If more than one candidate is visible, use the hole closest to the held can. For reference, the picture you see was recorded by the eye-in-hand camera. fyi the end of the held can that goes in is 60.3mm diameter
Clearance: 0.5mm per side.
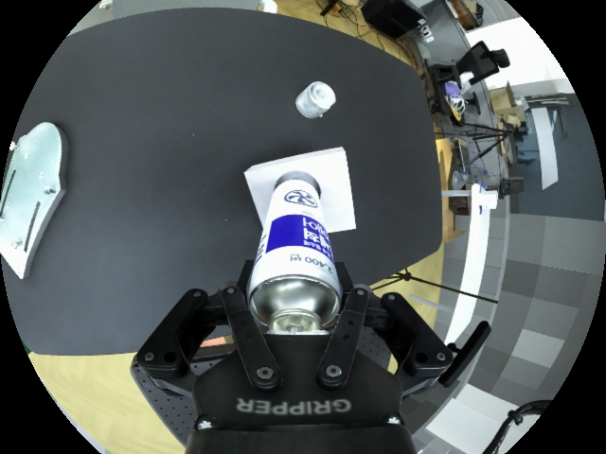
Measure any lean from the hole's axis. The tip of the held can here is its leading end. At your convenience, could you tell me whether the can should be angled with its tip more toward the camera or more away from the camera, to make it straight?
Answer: Toward
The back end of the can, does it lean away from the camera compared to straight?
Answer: No
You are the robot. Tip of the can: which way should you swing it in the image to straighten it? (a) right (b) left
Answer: a
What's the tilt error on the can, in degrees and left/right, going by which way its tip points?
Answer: 6° left
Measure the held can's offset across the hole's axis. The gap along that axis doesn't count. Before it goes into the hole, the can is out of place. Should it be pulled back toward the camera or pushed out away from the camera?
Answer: Pulled back
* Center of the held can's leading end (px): [295, 200]
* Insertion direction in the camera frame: [0.08, -0.51, 0.86]
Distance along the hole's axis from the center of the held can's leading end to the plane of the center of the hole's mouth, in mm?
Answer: Hard to tell at this size: roughly 0 to 23 mm. A closer look would help.
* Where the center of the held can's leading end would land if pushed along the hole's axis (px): [295, 199]
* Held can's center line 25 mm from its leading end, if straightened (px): [293, 209]
